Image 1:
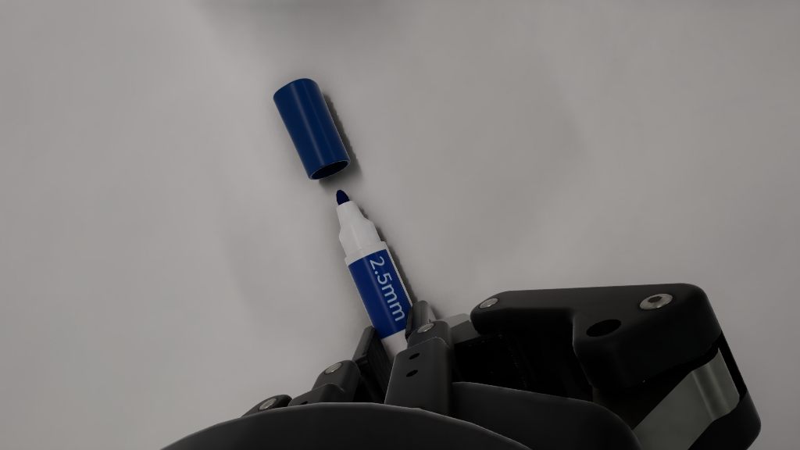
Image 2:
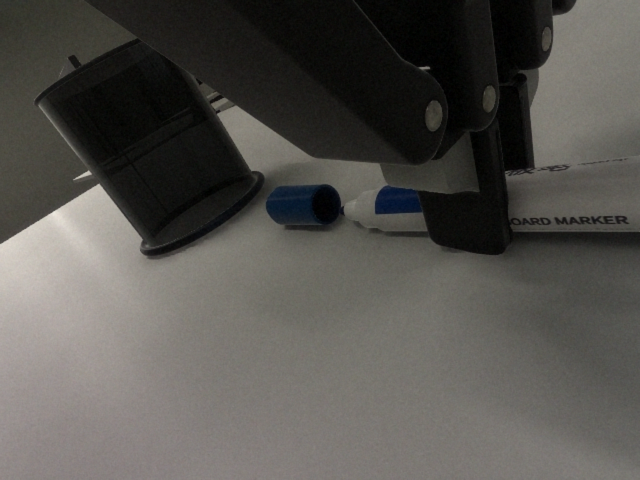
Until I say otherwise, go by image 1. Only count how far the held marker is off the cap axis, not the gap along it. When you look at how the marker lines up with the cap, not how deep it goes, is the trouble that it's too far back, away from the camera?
Yes
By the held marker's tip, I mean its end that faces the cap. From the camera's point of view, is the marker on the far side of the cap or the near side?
The far side
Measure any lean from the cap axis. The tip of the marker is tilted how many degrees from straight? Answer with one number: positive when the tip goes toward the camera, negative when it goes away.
-2°
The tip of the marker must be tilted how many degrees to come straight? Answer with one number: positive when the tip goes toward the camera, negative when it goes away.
+2°
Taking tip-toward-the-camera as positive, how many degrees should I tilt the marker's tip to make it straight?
2 degrees
